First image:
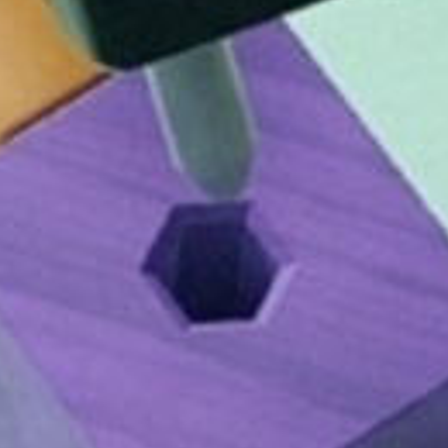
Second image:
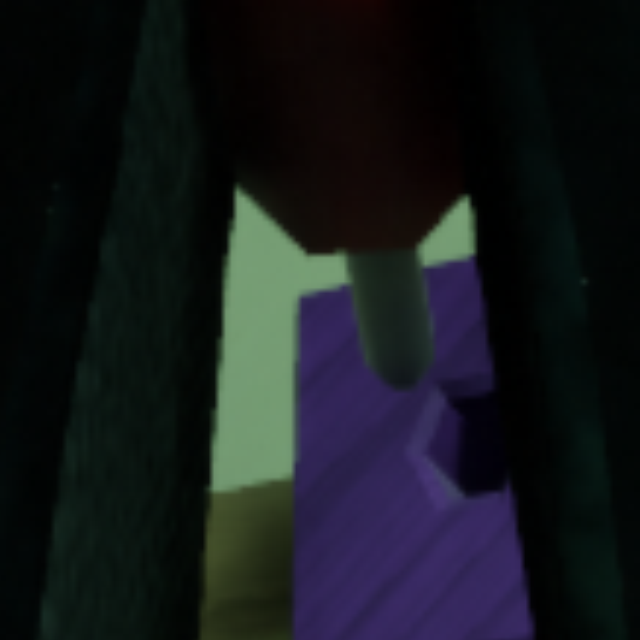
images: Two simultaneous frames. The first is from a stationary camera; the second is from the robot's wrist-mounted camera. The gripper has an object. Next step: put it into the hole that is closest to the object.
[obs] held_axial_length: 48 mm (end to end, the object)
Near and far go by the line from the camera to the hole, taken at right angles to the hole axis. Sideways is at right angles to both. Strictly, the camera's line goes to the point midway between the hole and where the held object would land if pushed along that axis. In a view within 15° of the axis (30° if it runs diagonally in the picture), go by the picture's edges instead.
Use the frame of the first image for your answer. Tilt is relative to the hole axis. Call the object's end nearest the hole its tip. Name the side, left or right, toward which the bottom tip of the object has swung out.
right

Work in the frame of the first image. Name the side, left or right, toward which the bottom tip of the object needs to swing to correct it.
left

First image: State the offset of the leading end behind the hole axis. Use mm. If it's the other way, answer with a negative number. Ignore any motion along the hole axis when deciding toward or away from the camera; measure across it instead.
0.2

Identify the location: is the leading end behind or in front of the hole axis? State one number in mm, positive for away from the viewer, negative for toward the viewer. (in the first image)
0.2

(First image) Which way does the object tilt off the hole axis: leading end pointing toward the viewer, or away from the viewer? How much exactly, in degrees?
toward, 14 deg

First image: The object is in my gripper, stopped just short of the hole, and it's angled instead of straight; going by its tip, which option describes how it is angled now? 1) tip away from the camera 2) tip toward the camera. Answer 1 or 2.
2
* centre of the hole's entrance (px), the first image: (218, 267)
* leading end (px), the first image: (226, 188)
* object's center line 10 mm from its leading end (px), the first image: (189, 63)
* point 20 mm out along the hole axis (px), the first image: (236, 104)
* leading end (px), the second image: (404, 373)
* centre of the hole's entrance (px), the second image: (467, 439)
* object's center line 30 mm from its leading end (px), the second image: (349, 71)
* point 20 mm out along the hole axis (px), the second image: (322, 292)
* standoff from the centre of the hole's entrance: 9.5 mm
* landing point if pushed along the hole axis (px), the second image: (469, 440)
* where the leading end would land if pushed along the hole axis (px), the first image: (218, 263)
